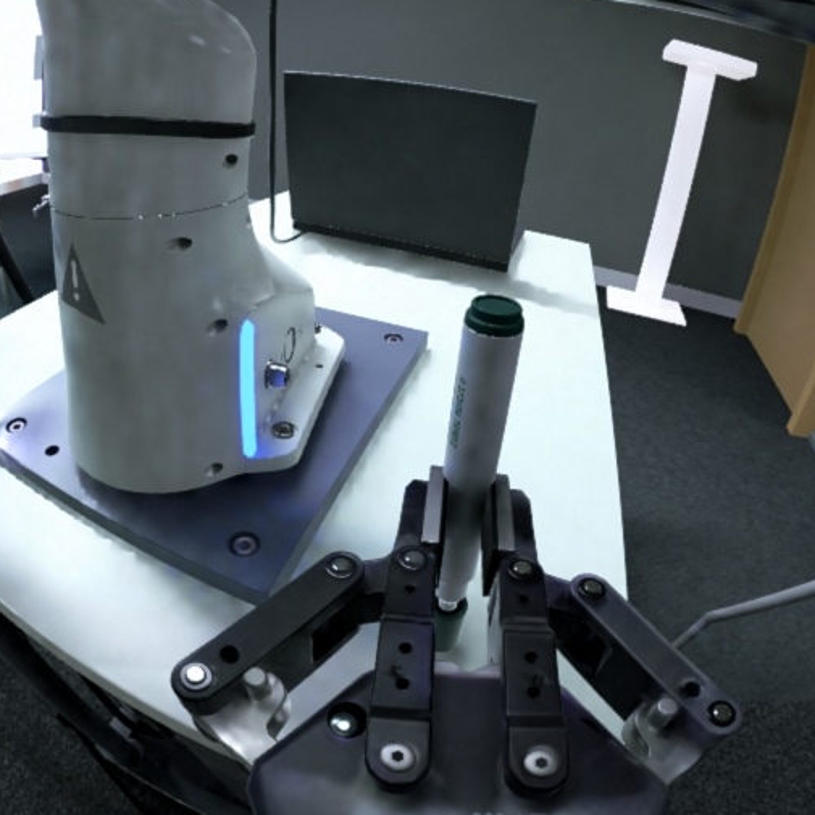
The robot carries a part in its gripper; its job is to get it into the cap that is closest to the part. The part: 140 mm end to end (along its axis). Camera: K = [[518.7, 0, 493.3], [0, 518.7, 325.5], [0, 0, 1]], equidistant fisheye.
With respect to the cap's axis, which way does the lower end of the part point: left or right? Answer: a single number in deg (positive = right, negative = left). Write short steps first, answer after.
Lower end at (446,609)
50 mm back along its center line: (459,534)
If it were straight, that would be at (461,534)
The difference has a component of 1.8 px left
At about 2.8 px/mm, that's 1.8 / 2.8 = 0.6 mm
Its top leans asin(0.6 / 50) = 1° that way, so its lower end points right
=> 1

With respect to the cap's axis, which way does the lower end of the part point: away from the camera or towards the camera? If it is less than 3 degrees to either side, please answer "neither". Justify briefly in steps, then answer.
Lower end at (446,609)
50 mm back along its center line: (459,534)
If it were straight, that would be at (461,534)
The difference has a component of 0.1 px towards the camera
At about 2.02 px/mm, that's 0.1 / 2.02 = 0.0 mm
Its top leans asin(0.0 / 50) = 0° that way
=> neither

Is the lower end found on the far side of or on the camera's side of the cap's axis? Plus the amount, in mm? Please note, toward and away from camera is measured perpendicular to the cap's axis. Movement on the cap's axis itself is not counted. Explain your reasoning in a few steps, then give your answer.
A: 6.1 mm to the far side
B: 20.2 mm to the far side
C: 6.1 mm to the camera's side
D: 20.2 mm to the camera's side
Lower end at (446,609), cap at (448,602)
Gap along the axis ≈ 3.5 mm
Pushed straight in, it lands at (446,613)
Its miss has a component of 11.2 px towards the camera
Scale that way ≈ 1.83 px/mm
Offset = 11.2 / 1.83 = 6.1 mm
=> C

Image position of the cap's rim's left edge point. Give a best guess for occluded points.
(432,599)

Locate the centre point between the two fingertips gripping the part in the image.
(465,490)

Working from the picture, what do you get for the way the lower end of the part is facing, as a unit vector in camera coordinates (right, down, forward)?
[-0.15, 0.90, 0.42]

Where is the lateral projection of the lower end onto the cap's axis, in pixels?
(449,598)

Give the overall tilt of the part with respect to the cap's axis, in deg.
1
